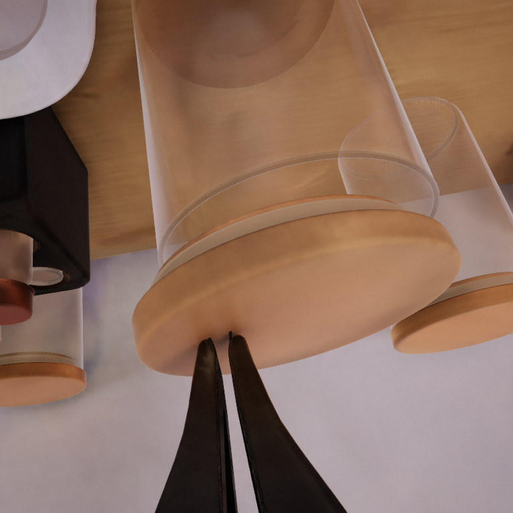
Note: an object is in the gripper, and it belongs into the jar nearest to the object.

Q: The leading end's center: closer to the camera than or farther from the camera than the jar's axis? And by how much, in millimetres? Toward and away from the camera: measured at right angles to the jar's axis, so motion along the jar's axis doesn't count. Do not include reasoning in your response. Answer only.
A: 5 mm closer
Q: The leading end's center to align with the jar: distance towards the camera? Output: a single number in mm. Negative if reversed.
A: -5
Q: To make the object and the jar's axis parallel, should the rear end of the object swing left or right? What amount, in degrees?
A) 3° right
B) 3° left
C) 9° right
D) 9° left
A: B
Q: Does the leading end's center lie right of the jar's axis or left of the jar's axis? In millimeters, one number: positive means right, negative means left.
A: -7
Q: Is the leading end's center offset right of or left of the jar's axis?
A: left
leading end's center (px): [285, 270]
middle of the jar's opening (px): [299, 245]
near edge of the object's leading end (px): [265, 203]
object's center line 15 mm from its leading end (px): [297, 310]
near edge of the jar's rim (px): [283, 167]
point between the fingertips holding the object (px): [221, 347]
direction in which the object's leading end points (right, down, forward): [-0.23, -0.87, 0.44]
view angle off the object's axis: 67°
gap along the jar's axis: 10 mm
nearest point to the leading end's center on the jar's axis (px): [305, 271]
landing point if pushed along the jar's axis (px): [279, 243]
